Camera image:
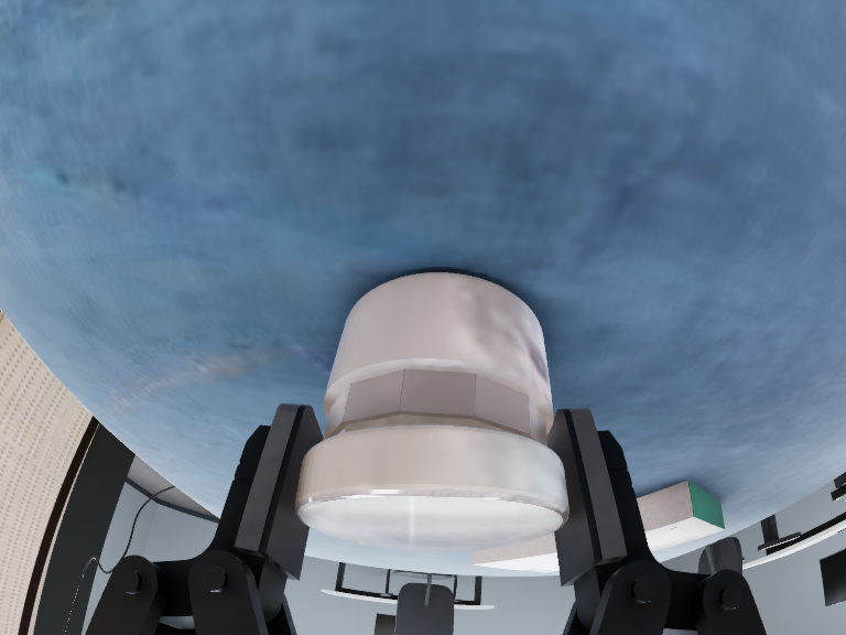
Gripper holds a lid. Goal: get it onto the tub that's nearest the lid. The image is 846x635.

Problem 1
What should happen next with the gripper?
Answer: Swing the lid's back end 3° left, pivoting on its leading end. Move the lid 1 mm farther from the camera. Then slide it straight on.
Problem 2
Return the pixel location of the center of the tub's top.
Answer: (434, 464)
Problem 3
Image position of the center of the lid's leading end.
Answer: (432, 479)
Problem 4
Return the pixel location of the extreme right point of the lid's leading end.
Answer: (557, 477)
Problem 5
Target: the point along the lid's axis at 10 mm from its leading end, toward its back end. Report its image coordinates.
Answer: (431, 521)
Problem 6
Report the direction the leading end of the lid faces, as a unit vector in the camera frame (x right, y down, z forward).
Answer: [0.03, -0.74, 0.68]
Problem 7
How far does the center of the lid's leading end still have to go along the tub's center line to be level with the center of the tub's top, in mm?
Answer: 4 mm
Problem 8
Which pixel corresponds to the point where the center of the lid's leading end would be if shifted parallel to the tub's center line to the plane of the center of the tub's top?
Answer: (433, 463)
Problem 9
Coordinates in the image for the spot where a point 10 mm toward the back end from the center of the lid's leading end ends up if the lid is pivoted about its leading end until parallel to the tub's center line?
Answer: (429, 521)
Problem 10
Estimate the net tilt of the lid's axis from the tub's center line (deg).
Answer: 3
